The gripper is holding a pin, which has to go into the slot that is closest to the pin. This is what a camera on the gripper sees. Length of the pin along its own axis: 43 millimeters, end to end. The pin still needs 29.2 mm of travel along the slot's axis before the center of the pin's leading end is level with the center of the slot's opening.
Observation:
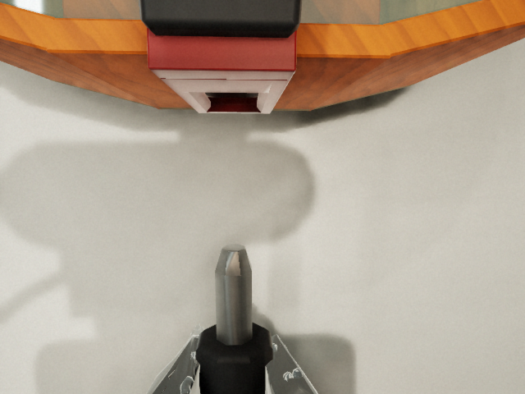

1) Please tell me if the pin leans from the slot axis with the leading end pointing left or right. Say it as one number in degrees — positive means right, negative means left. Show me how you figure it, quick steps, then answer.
Leading end at (233, 247)
30 mm back along its center line: (235, 370)
If it were straight, that would be at (234, 376)
The difference has a component of 0.7 px right
At about 4.36 px/mm, that's 0.7 / 4.36 = 0.2 mm
Its back end leans asin(0.2 / 30) = 0° that way
Answer: 0

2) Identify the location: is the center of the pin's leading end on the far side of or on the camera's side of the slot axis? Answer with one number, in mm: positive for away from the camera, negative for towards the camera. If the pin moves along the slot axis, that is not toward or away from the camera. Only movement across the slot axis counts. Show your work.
Leading end at (233, 247), slot at (231, 103)
Gap along the axis ≈ 29.2 mm
Pushed straight in, it lands at (231, 110)
Its miss has a component of 7.3 px away from the camera
Scale that way ≈ 0.59 px/mm
Offset = 7.3 / 0.59 = 12.4 mm
Answer: 12.4
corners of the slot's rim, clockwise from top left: (193, 92), (262, 93), (257, 110), (208, 110)
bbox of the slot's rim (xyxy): [193, 92, 262, 110]
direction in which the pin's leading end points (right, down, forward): [0.00, -0.98, -0.18]
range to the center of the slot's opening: 7.1 cm
